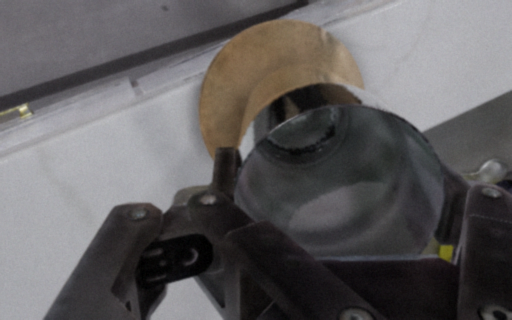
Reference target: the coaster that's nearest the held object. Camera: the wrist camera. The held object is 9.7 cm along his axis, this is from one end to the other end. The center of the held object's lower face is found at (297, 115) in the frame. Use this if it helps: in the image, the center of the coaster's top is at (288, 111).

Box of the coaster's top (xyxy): [199, 19, 366, 197]
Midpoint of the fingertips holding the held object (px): (316, 161)
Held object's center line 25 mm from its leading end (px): (304, 130)
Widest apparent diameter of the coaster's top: 179 px
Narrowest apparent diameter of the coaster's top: 164 px
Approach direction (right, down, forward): [-0.29, -0.21, 0.93]
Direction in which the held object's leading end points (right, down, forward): [-0.04, -0.38, 0.93]
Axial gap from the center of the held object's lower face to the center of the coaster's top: 11 mm
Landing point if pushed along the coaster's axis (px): (289, 113)

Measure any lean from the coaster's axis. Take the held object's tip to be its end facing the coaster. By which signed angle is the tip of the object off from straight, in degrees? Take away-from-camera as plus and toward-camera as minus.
+11°

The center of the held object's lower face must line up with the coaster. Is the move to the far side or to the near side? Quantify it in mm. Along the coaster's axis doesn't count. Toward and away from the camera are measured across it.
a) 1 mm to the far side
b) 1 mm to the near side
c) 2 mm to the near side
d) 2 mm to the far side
b

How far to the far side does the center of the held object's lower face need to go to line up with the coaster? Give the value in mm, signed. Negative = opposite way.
-1

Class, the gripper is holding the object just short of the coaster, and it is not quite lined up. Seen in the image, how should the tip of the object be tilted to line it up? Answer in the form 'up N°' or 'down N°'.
down 13°

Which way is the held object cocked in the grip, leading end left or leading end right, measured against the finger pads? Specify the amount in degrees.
1 degree left
